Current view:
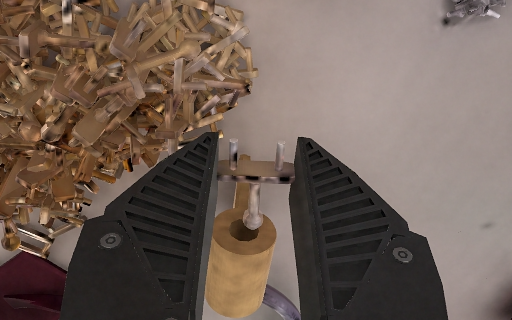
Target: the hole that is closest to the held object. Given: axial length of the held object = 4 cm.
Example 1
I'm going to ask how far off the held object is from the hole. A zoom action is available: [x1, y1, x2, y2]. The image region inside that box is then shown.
[190, 170, 310, 290]
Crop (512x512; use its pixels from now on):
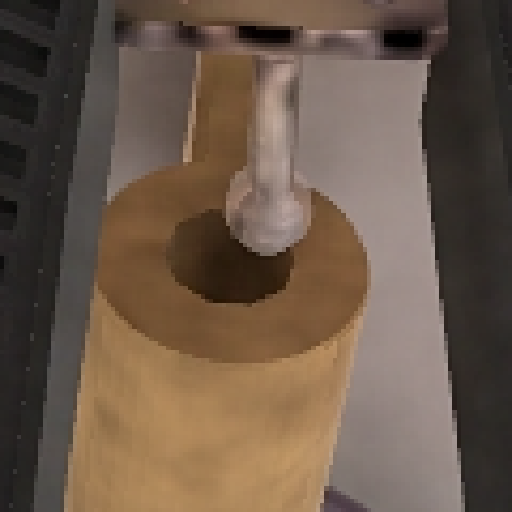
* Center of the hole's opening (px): (229, 255)
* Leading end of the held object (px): (267, 238)
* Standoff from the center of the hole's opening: 2 mm
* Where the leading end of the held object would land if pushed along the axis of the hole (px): (264, 256)
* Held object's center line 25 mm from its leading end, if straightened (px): (305, 14)
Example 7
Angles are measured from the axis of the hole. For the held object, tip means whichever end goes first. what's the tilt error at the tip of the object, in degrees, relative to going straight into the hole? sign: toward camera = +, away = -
-4°
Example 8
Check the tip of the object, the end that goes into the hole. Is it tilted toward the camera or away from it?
Away from it
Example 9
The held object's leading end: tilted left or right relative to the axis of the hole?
Right
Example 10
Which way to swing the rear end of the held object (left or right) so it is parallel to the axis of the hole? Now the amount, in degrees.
Right, 4°
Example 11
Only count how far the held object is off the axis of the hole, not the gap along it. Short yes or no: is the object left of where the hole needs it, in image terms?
No
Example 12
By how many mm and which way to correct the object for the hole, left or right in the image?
3 mm left
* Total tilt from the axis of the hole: 6°
